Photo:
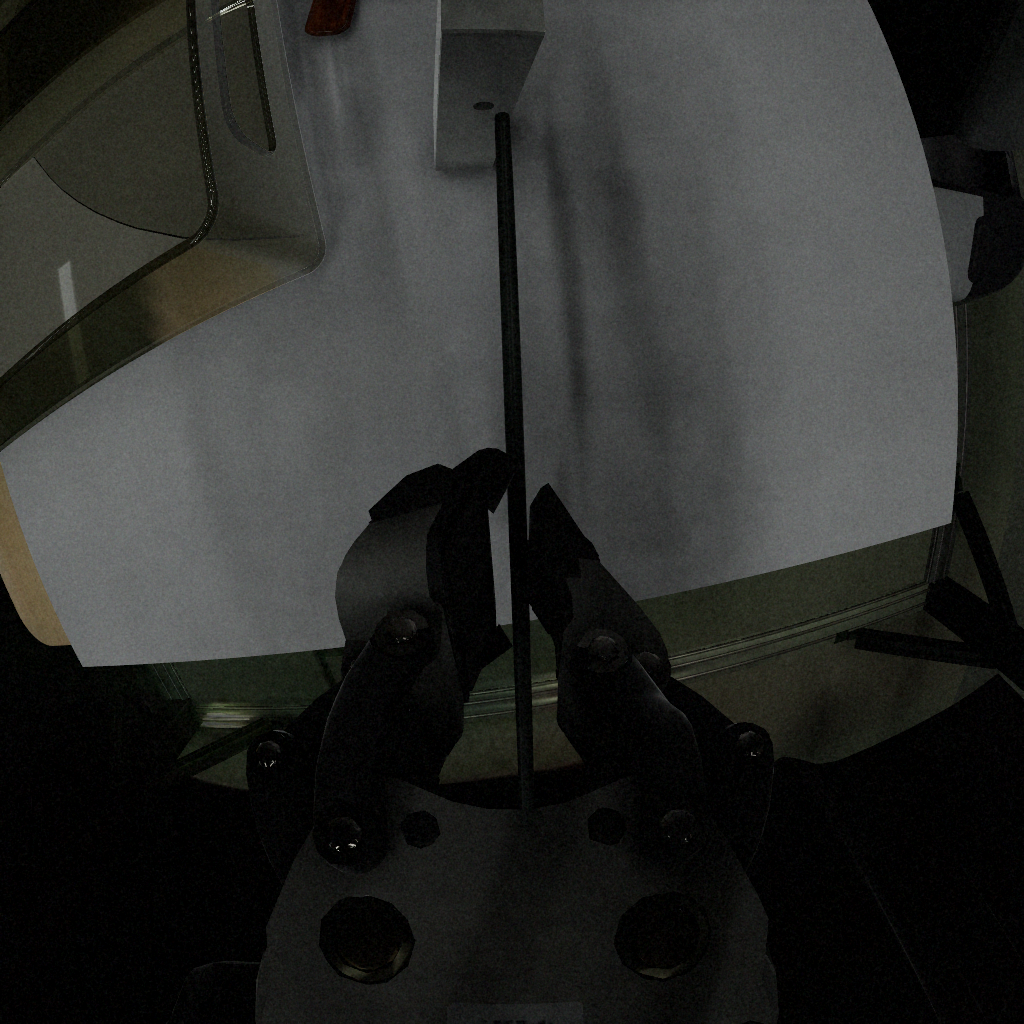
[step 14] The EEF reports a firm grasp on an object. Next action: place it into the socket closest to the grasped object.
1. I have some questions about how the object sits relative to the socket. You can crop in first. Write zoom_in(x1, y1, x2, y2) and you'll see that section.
zoom_in(450, 70, 580, 200)
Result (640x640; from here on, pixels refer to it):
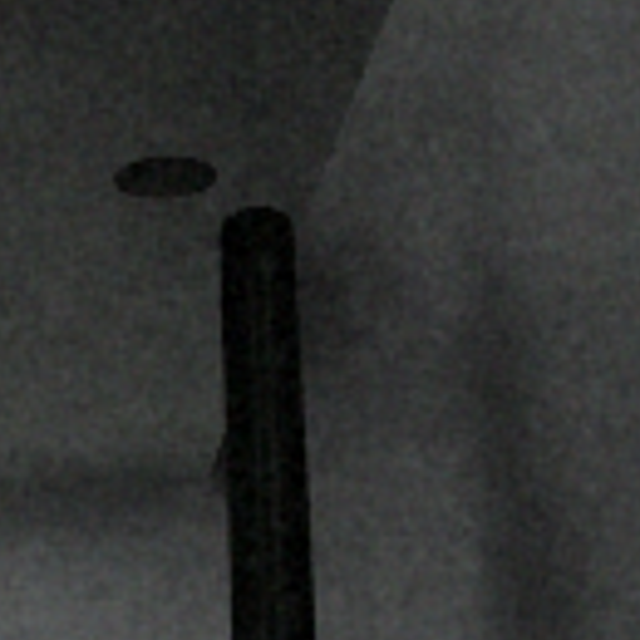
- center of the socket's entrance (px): (165, 178)
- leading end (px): (256, 213)
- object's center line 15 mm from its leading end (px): (266, 463)
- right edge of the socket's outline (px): (218, 175)
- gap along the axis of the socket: 3.6 mm
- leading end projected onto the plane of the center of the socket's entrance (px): (253, 156)

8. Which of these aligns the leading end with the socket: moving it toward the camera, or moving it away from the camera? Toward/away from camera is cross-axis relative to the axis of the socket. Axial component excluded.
away

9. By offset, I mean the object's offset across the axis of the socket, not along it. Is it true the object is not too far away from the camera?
Yes

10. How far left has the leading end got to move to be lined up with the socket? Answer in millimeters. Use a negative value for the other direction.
4.5

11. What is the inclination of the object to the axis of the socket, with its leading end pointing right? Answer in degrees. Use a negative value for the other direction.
0.5
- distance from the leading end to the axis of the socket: 5.0 mm
